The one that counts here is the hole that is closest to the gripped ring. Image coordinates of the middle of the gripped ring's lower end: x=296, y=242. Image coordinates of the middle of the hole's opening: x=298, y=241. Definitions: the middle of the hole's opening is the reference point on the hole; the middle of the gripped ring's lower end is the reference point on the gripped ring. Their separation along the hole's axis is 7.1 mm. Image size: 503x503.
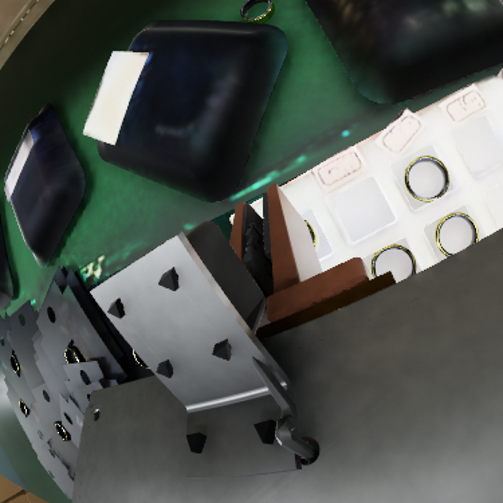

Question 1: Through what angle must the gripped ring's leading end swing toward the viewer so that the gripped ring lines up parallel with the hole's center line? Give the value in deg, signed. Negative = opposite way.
-1
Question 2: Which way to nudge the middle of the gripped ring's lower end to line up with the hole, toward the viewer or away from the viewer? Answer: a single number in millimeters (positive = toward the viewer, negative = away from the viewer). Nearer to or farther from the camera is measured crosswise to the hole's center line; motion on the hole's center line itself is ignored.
-1
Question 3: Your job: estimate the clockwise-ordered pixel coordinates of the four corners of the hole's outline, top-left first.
x=264, y=229, x=309, y=204, x=334, y=253, x=287, y=276
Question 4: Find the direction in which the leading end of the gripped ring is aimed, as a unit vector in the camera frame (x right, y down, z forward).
[0.32, 0.12, 0.94]
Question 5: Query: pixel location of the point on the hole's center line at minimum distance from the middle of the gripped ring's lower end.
x=294, y=242
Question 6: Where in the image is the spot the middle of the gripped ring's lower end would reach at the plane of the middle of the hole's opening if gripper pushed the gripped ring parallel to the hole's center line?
x=299, y=241
